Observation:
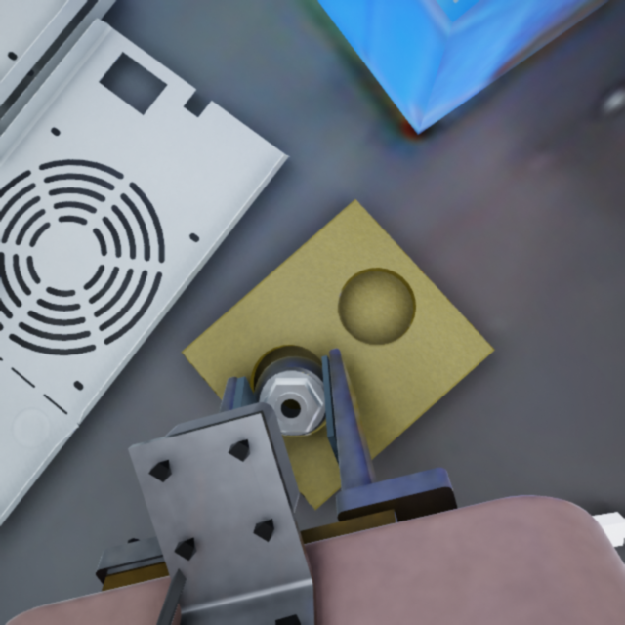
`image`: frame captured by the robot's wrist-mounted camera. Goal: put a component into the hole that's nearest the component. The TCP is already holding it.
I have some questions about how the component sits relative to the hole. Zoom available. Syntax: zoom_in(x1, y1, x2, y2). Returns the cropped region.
zoom_in(210, 280, 400, 470)
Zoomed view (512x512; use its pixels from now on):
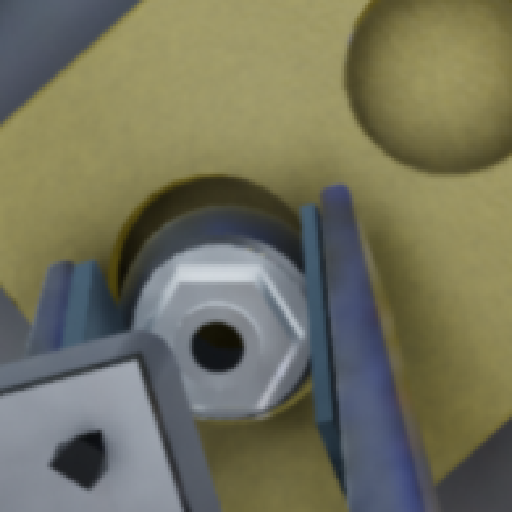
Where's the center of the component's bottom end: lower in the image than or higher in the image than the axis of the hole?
Lower
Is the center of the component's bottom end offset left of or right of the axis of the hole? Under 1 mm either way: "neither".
Right
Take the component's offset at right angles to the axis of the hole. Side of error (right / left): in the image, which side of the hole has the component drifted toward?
Right
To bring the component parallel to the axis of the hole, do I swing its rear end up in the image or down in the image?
Up
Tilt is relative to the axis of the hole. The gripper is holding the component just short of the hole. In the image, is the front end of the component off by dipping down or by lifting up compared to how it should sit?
up
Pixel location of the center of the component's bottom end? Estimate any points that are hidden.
[229, 309]
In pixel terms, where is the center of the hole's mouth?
[212, 279]
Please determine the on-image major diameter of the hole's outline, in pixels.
212 px
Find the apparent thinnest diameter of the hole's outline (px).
208 px
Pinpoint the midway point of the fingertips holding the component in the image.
[220, 290]
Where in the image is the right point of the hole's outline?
[318, 280]
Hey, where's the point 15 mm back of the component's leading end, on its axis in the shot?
[217, 347]
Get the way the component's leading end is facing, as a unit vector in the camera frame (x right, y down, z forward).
[0.08, -0.18, 0.98]
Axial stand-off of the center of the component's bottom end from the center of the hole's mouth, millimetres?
Can't tell exactly when looking along the axis: about 0 to 19 mm. A look from the side would help.
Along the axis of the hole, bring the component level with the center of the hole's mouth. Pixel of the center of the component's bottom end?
[235, 306]
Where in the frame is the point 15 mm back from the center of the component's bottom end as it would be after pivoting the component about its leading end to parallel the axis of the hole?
[220, 315]
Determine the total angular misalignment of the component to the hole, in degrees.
16 deg
